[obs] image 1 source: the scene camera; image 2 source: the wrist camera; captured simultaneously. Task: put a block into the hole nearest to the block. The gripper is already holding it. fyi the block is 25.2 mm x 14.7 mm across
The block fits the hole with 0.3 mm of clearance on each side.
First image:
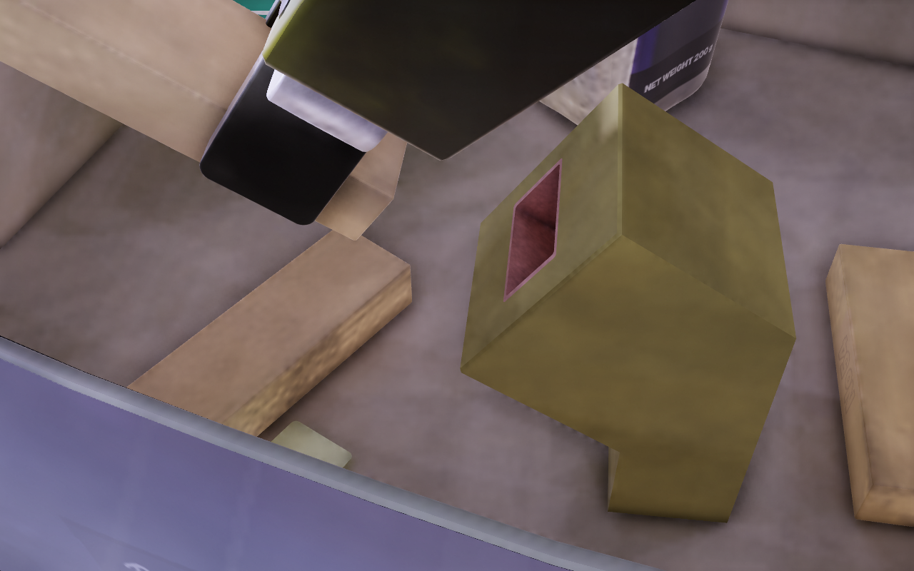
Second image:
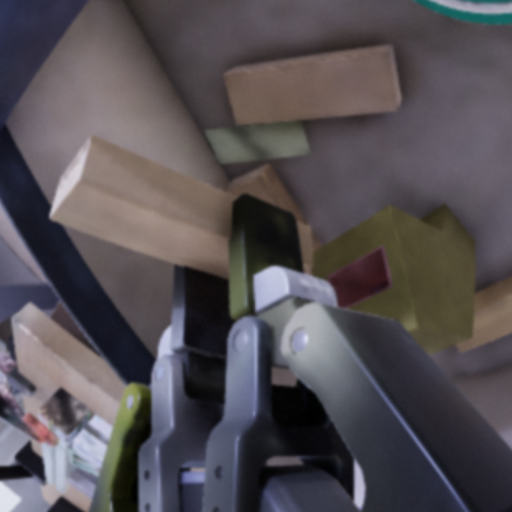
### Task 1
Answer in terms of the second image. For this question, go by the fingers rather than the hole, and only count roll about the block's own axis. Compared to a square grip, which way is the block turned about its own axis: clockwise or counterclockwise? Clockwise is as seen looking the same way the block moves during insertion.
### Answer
Clockwise

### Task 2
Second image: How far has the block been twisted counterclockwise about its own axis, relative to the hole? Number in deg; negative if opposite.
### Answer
-3.7

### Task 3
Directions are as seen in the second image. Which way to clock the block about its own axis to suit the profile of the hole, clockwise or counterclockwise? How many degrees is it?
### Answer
Counterclockwise, 3.7°

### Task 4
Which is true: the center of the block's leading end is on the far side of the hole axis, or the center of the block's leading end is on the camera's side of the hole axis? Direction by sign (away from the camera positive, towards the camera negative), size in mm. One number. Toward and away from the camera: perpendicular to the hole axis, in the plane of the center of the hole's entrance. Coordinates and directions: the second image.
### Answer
5

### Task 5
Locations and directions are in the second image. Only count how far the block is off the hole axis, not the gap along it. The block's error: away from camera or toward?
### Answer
Away from the camera.

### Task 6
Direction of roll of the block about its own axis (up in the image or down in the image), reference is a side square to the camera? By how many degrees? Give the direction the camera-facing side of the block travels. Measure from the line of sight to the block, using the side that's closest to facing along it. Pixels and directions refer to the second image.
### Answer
Up, 32.2°

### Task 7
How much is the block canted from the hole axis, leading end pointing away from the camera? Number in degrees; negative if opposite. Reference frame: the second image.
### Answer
-1.1
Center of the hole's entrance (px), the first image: (533, 228)
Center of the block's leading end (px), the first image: (386, 172)
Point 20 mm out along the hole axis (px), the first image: (449, 180)
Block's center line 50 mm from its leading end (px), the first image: (132, 35)
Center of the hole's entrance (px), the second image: (357, 280)
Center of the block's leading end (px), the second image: (286, 259)
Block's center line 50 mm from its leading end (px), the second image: (151, 211)
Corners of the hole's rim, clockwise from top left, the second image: (329, 276), (381, 247), (389, 285), (334, 311)
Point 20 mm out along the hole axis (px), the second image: (320, 269)
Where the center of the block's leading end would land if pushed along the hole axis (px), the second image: (348, 279)
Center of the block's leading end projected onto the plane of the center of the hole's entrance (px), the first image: (524, 250)
